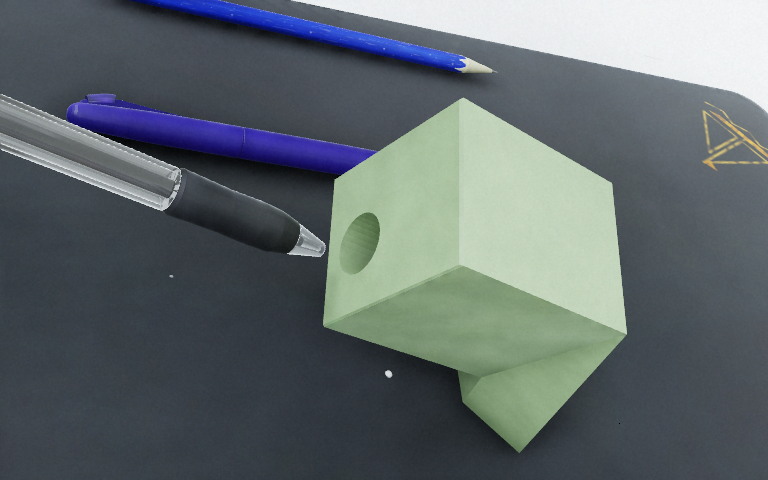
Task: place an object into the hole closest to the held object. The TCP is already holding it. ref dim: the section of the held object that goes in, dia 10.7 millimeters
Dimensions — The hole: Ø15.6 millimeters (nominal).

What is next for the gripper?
Move the object 4.8 mm up in the image and 6.4 mm toward the camera. Then guide it straight in.
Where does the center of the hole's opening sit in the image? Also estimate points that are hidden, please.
[359, 243]
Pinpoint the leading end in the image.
[321, 250]
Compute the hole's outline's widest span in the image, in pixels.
66 px
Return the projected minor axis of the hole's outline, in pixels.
35 px
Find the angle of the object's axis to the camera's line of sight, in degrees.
60°
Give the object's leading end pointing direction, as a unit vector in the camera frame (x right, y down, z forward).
[0.77, 0.33, 0.55]
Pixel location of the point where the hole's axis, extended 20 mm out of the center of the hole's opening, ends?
[288, 215]
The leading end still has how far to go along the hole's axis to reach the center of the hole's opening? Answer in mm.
5.2 mm
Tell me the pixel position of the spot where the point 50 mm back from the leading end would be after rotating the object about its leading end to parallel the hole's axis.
[125, 174]
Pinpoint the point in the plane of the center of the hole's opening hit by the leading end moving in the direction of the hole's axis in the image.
[338, 256]
